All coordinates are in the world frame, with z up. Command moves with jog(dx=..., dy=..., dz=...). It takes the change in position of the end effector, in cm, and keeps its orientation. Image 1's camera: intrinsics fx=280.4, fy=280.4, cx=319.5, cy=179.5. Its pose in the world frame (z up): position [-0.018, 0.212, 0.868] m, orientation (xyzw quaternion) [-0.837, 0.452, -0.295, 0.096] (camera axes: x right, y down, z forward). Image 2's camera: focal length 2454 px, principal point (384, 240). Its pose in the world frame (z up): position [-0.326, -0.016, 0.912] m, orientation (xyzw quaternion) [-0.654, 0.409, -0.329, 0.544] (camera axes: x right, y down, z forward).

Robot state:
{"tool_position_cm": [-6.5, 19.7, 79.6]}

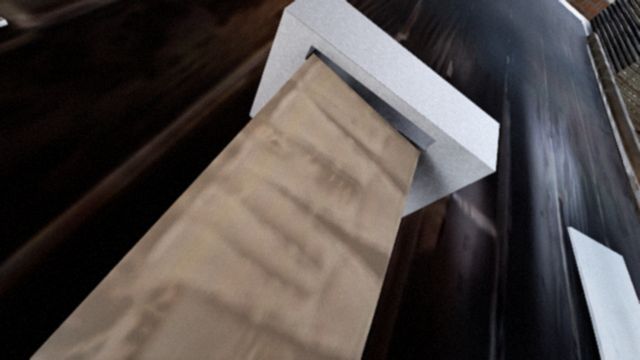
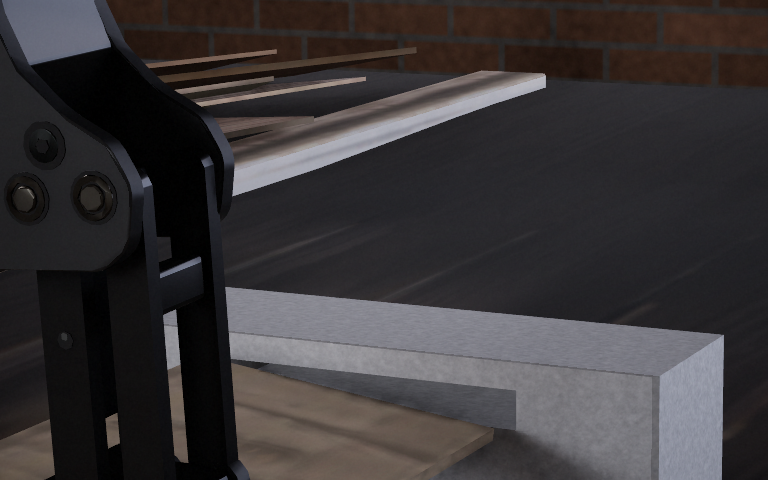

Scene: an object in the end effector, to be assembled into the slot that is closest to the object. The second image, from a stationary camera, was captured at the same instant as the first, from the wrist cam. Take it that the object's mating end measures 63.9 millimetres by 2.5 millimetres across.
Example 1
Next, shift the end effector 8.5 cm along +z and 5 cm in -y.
jog(dx=0.0, dy=-5.0, dz=8.5)
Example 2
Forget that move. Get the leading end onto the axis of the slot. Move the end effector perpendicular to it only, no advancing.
jog(dx=0.0, dy=0.0, dz=0.0)
